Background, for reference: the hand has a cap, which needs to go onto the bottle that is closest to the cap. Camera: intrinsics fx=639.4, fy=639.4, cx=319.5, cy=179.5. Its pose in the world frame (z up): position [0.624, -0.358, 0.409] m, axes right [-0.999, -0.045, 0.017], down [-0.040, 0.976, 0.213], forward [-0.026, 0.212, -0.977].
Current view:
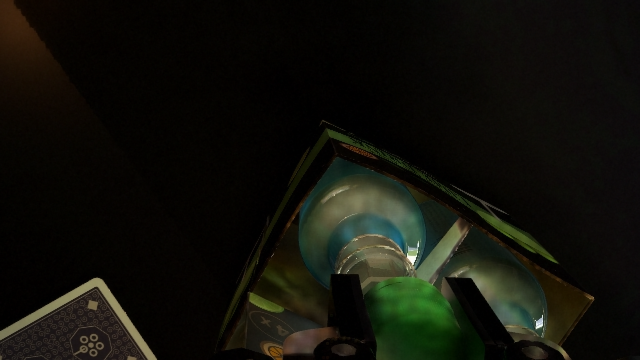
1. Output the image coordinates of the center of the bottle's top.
(382, 310)

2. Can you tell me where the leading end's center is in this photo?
(401, 319)

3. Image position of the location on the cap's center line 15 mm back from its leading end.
(412, 351)

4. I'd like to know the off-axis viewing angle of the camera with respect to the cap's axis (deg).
30.8 degrees

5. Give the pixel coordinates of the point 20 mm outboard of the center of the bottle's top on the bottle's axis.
(391, 343)

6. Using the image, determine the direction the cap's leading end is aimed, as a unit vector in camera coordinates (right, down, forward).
[-0.04, -0.29, 0.96]

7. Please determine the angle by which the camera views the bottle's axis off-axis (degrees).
24.6 degrees

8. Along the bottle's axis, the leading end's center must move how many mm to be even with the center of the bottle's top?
9.7 mm

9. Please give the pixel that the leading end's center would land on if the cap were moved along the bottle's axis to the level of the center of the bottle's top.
(396, 304)

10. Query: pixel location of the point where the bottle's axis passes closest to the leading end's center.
(386, 325)

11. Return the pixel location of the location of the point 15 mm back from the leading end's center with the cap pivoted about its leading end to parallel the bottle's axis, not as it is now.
(410, 346)

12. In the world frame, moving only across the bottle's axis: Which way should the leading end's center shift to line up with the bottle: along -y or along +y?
+y

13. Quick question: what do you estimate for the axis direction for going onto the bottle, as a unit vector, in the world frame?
[0.00, 0.00, -1.00]

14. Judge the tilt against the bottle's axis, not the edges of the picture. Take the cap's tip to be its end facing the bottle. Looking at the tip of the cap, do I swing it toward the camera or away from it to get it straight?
Away

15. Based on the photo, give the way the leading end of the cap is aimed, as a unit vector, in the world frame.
[0.03, -0.08, -1.00]
